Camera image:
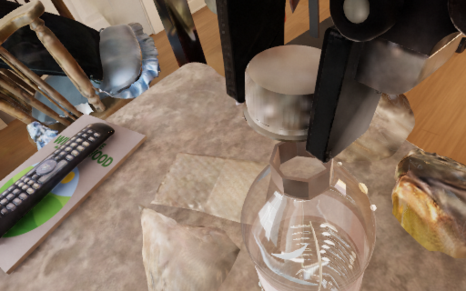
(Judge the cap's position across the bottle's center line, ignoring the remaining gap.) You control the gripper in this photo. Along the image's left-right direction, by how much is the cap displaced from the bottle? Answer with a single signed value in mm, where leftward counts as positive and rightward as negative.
+2.5 mm

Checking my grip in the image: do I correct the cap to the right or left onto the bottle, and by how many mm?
Right, 2.5 mm

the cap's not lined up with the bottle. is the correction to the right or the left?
to the right

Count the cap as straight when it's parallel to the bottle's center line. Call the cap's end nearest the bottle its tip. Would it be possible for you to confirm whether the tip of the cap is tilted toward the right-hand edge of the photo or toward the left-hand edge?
It is tilted toward the left-hand edge.

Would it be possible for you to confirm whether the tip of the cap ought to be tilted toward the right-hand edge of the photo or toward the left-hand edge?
It ought to be tilted toward the right-hand edge.

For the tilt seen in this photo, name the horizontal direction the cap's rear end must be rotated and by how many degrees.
Left, 8°

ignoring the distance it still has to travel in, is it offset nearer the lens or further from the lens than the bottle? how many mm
nearer the lens, 1.4 mm

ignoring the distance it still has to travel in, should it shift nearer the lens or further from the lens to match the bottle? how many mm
further from the lens, 1.4 mm
